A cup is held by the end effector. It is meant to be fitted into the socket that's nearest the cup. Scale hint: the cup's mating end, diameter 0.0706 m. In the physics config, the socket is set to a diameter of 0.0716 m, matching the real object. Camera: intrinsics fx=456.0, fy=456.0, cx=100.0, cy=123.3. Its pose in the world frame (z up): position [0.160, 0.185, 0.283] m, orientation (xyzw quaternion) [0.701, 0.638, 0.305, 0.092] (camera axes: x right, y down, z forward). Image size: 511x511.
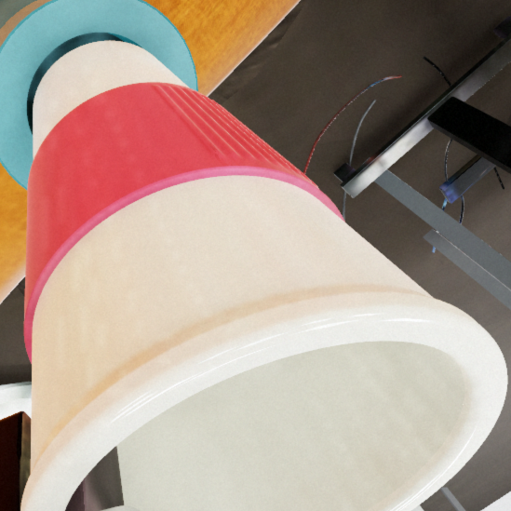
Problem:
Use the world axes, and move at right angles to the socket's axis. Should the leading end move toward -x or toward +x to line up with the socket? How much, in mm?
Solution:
0.1 mm +x
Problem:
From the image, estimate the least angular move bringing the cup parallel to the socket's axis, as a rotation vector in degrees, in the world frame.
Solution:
[-7, -12, -2]
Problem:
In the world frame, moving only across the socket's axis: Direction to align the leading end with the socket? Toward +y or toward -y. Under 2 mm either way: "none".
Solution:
none
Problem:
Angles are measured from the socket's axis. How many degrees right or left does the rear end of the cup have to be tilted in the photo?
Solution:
6° right.
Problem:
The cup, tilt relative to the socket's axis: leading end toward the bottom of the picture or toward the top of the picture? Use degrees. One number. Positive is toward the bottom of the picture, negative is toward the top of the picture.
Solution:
-13
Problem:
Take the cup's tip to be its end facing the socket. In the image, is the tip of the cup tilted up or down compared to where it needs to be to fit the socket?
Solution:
up
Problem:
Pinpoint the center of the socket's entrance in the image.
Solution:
(99, 105)
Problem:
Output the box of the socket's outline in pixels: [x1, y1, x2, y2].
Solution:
[26, 32, 165, 173]
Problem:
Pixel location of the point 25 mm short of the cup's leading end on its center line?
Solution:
(115, 134)
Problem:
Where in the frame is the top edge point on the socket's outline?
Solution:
(98, 32)
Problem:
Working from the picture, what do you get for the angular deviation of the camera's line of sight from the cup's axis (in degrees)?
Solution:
28
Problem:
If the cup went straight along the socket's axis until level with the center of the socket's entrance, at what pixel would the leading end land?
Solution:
(99, 105)
